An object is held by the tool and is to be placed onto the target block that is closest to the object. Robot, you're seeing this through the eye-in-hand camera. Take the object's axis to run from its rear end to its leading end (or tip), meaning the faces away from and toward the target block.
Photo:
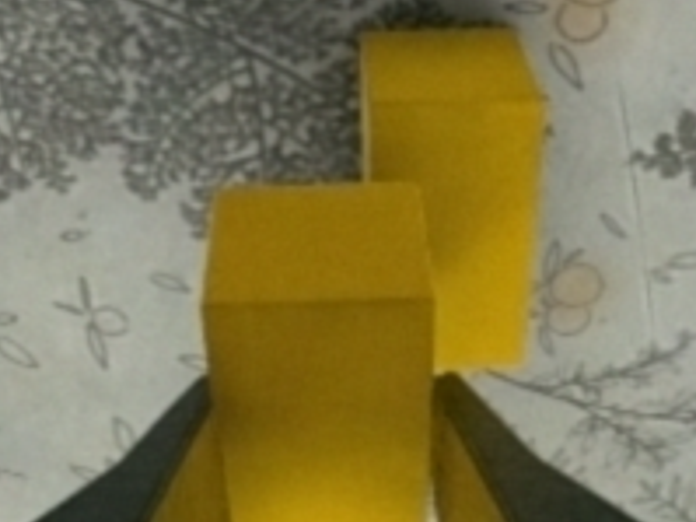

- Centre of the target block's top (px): (453, 248)
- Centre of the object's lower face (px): (322, 332)
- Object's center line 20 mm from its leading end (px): (324, 432)
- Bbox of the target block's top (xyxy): [366, 95, 549, 378]
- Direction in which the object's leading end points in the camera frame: [-0.05, -0.53, 0.84]
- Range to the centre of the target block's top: 16.6 cm
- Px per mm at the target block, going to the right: 6.7
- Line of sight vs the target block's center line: 35°
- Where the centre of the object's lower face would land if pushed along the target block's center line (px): (321, 276)
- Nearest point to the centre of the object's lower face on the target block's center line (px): (464, 302)
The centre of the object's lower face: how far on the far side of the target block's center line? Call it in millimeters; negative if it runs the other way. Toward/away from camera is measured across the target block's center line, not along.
2.7
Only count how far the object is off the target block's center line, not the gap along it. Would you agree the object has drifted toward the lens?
No
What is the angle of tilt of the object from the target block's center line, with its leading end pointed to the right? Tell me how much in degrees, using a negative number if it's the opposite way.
0
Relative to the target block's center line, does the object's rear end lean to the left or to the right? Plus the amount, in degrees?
0°
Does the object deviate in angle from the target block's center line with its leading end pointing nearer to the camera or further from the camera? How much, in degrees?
Nearer, 1°
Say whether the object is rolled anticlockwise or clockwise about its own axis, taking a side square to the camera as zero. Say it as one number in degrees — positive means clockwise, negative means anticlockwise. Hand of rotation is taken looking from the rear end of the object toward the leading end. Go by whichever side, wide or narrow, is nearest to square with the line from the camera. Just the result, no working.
-1
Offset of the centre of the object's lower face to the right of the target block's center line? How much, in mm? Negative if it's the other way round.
-20.2
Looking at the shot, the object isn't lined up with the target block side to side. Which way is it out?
Left
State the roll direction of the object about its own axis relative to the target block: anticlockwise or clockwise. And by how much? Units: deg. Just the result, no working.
0°
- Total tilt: 1°
